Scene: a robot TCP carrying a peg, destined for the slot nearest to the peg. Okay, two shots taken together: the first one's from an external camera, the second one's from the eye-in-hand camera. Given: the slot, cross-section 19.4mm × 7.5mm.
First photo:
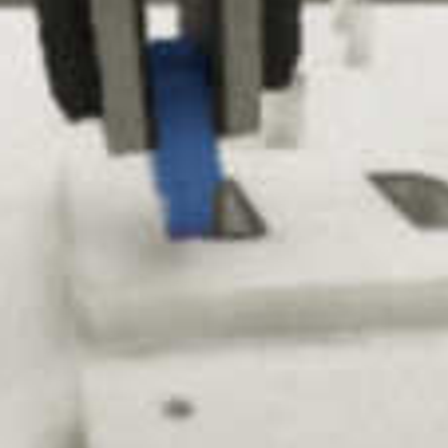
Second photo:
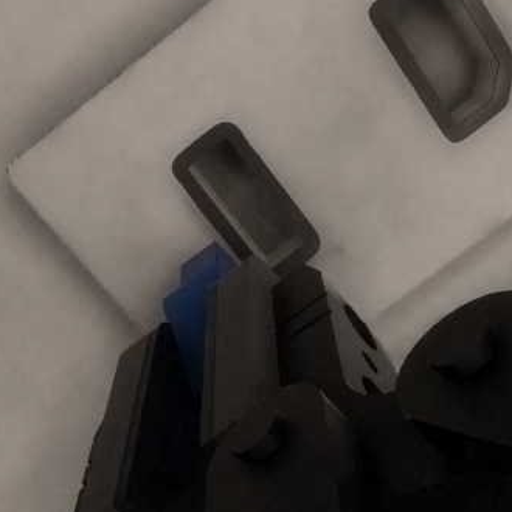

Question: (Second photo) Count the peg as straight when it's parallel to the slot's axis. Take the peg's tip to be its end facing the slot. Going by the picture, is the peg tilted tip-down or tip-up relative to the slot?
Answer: tip-up

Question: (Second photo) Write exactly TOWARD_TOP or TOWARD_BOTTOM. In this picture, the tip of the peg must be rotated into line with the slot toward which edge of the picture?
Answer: TOWARD_BOTTOM

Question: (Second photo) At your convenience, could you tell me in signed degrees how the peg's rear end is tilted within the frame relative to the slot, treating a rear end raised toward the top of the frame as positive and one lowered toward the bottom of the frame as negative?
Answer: -15°

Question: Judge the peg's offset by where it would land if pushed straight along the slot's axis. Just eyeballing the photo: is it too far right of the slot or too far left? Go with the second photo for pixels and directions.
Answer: It's too far left.

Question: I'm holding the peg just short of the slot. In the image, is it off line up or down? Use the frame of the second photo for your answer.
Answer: down
